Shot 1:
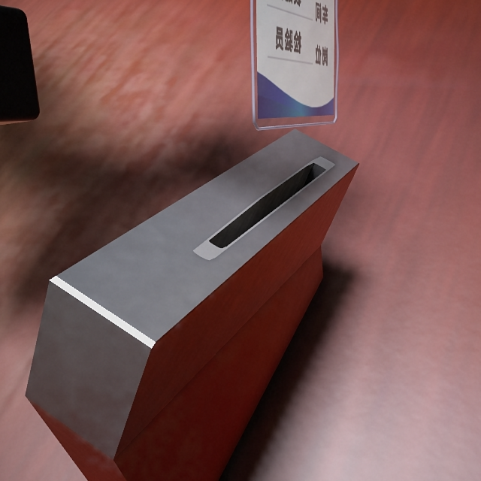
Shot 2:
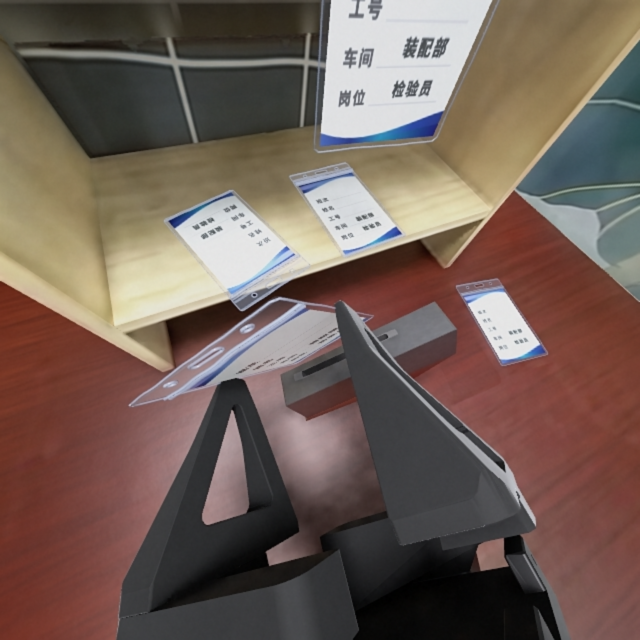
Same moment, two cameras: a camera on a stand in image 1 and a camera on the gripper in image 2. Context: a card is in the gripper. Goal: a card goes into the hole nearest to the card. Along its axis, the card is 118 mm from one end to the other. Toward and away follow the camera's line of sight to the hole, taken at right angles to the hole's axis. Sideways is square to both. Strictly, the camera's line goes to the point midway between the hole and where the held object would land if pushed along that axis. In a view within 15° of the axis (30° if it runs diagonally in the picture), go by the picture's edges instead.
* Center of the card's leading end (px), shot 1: (301, 126)
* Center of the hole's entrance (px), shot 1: (273, 199)
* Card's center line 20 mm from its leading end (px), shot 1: (300, 56)
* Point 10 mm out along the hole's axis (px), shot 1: (284, 173)
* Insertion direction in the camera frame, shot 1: [-0.31, 0.78, 0.54]
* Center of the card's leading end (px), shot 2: (332, 341)
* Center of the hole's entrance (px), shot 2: (343, 355)
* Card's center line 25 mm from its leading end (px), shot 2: (318, 343)
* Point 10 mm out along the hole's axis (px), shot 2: (339, 350)
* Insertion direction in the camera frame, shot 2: [0.39, 0.52, 0.76]
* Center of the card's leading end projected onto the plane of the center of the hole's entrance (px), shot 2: (344, 356)
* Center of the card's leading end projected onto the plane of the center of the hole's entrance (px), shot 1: (271, 198)
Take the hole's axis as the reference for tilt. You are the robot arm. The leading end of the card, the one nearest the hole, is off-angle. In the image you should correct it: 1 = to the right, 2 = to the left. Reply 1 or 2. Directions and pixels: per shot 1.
2
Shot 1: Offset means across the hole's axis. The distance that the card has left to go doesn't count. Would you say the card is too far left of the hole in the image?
Yes
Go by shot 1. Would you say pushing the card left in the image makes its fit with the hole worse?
Yes
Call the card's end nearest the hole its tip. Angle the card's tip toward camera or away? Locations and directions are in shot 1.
away
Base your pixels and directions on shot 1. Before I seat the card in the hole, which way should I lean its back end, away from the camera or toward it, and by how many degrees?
Toward the camera, by 21 degrees.
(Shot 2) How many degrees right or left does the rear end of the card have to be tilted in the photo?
19° right.
